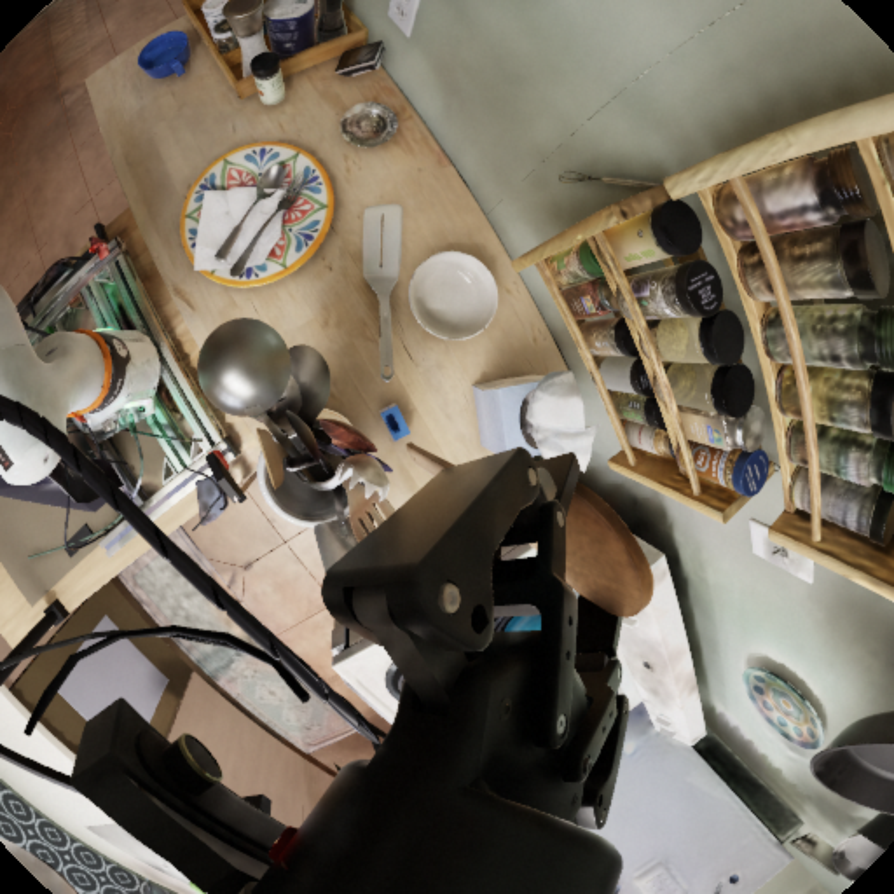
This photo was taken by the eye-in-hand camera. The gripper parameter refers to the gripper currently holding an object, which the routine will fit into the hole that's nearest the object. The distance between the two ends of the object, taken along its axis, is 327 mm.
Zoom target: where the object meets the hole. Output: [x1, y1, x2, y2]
[290, 330, 470, 510]
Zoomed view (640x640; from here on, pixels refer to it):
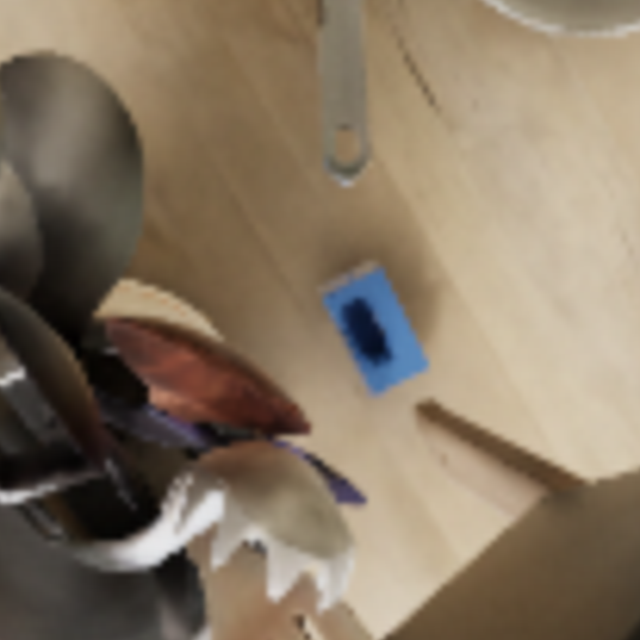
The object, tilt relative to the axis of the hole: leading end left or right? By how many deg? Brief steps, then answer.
Leading end at [436, 438]
50 mm back along its center line: [482, 464]
If it were straight, that would be at [463, 479]
The difference has a component of 19.7 px right
At about 3.76 px/mm, that's 19.7 / 3.76 = 5.2 mm
Its tail end leans asin(5.2 / 50) = 6° that way, so its leading end points left
So: 6° left
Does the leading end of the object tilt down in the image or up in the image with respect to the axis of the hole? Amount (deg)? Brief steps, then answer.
Leading end at [436, 438]
50 mm back along its center line: [482, 464]
If it were straight, that would be at [463, 479]
The difference has a component of 13.4 px up in the image
At about 3.7 px/mm, that's 13.4 / 3.7 = 3.6 mm
Its tail end leans asin(3.6 / 50) = 4° that way, so its leading end points down in the image
So: 4° down
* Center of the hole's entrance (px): [367, 333]
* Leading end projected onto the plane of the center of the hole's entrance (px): [365, 329]
